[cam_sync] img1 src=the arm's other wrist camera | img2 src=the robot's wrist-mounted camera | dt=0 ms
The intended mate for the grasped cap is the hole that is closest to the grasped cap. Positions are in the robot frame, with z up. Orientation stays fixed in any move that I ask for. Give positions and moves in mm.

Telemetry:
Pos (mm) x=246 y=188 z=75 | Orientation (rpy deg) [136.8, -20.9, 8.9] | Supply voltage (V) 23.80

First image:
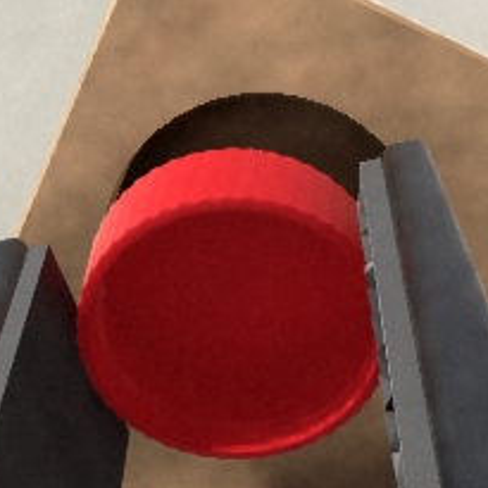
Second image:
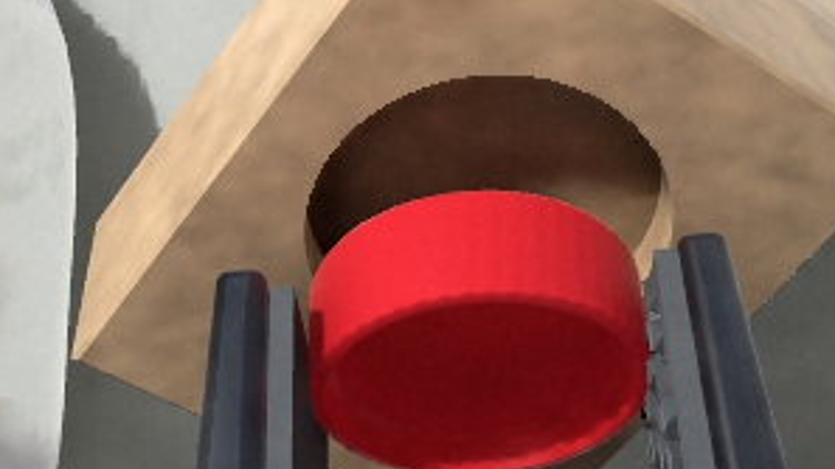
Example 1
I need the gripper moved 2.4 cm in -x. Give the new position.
x=222 y=188 z=75
